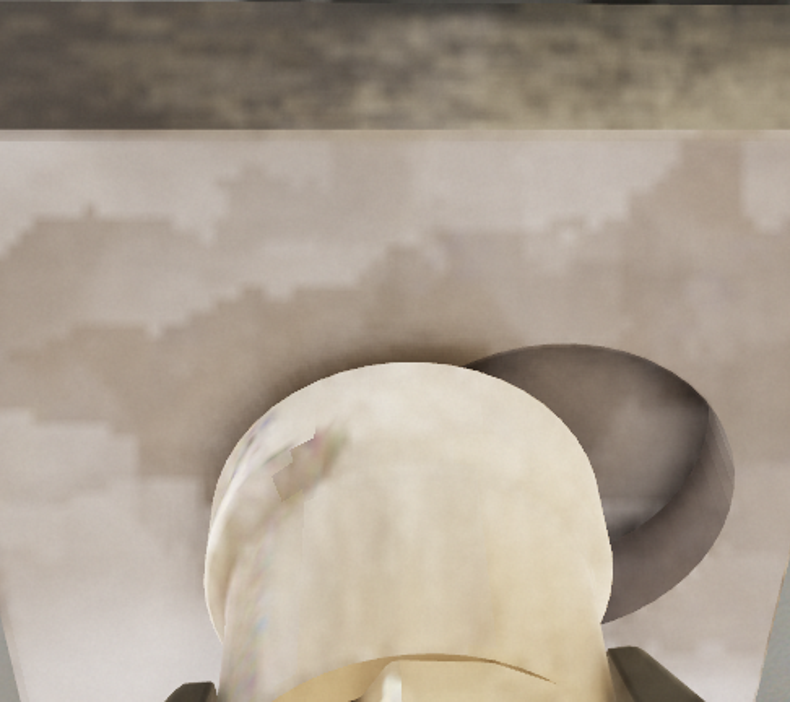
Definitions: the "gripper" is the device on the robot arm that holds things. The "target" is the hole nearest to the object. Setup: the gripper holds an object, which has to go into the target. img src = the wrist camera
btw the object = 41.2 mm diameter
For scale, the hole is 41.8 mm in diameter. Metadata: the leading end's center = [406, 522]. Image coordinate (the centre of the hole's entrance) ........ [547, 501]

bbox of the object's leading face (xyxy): [212, 356, 597, 663]
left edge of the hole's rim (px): [358, 524]
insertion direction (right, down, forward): [-0.06, -0.56, 0.82]
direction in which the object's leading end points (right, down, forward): [-0.06, -0.53, 0.85]
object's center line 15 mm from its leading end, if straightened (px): [412, 628]
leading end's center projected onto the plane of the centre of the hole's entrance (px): [405, 494]
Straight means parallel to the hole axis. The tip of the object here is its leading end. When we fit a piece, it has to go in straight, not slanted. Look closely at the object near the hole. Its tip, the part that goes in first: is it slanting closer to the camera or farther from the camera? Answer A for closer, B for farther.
B
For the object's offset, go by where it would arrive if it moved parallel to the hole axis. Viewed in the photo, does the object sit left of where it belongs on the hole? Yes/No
Yes
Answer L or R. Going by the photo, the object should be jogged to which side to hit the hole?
R
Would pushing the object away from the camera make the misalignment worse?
No
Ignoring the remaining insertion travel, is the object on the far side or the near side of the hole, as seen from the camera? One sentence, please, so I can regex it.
It is on the near side.
